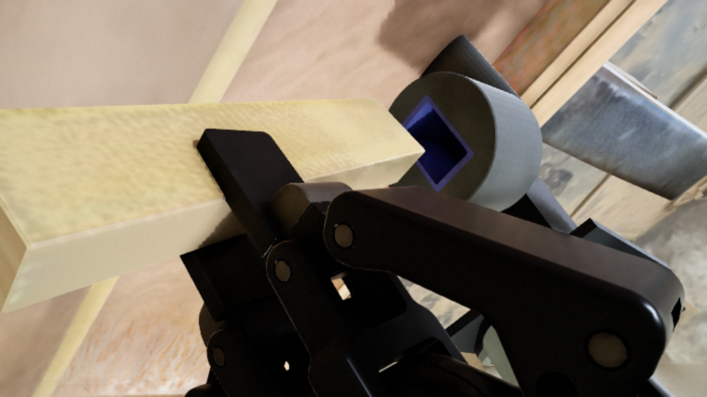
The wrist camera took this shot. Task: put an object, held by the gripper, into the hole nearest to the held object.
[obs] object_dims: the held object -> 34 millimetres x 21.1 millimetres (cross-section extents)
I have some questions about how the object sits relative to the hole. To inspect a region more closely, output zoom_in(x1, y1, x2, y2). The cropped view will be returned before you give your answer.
zoom_in(210, 0, 600, 390)
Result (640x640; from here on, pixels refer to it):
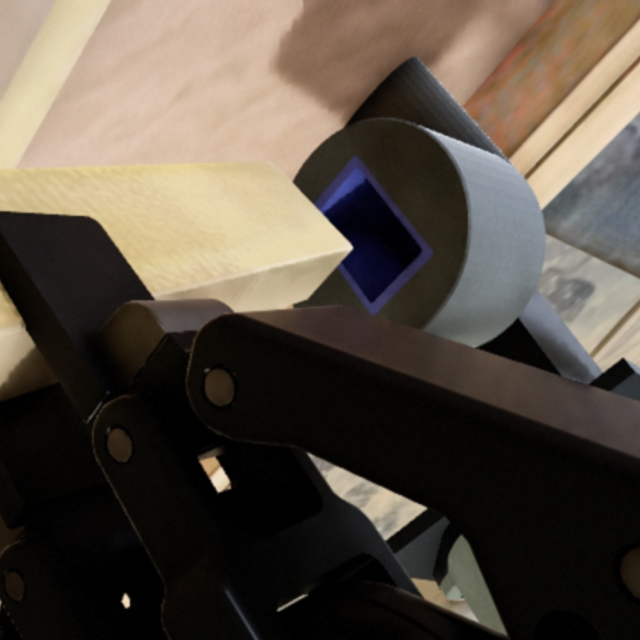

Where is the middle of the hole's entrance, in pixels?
[364, 234]

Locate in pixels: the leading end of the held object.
[289, 230]

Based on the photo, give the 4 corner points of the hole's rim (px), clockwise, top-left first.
[357, 166], [423, 250], [371, 304], [311, 220]

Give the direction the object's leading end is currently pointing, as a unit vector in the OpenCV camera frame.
[0.53, -0.18, 0.83]

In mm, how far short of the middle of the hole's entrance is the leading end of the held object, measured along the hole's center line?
29.2 mm

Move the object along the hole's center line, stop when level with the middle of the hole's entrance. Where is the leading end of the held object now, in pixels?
[351, 241]

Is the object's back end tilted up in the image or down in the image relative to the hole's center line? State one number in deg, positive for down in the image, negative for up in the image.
9.3

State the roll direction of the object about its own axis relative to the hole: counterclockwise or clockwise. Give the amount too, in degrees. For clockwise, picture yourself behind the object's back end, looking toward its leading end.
Counterclockwise, 0.4°

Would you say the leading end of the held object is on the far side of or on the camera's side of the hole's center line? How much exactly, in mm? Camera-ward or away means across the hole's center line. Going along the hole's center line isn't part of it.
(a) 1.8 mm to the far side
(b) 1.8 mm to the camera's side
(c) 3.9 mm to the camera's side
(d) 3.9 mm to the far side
d

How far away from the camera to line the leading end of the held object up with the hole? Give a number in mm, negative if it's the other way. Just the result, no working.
-3.9

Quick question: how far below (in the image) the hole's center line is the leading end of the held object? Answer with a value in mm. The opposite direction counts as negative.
2.8

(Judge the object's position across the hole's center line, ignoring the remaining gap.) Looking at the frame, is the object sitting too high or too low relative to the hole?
Too low

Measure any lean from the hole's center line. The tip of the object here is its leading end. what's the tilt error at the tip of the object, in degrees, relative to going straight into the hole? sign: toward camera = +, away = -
-14.1°

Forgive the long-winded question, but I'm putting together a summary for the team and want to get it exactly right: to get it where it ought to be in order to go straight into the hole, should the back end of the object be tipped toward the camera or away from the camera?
Away

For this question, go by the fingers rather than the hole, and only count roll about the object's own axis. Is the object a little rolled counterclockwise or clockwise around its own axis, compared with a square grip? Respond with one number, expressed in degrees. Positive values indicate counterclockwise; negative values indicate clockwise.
-1.5
